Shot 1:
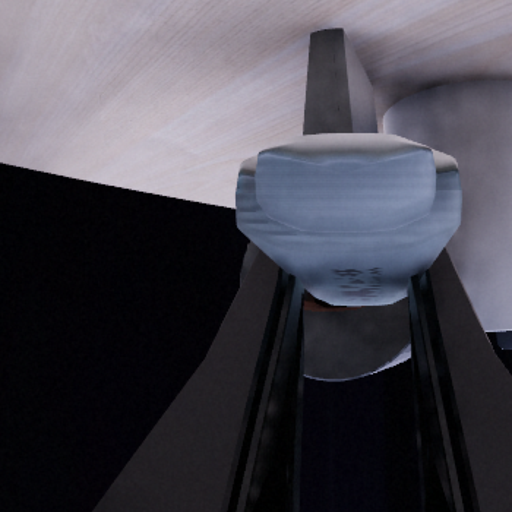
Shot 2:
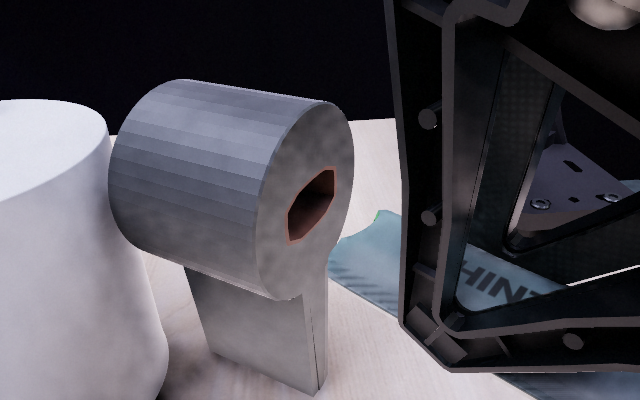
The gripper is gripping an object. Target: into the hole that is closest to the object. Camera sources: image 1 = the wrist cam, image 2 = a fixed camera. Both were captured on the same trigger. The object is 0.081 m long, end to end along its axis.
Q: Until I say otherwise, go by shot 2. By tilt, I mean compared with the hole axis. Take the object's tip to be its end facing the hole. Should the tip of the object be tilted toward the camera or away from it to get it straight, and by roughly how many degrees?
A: Toward the camera, 8°

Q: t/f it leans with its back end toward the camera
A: true

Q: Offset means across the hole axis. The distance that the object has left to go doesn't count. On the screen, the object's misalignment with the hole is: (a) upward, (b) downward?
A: (b) downward

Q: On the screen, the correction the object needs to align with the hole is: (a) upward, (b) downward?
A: (a) upward

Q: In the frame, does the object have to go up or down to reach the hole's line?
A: It has to go up in the frame.

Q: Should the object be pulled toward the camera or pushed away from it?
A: pushed

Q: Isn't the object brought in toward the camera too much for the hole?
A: Yes

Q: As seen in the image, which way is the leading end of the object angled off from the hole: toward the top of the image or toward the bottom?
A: top

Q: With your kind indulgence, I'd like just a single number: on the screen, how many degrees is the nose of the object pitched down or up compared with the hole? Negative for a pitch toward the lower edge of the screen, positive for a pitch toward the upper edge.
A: +9°
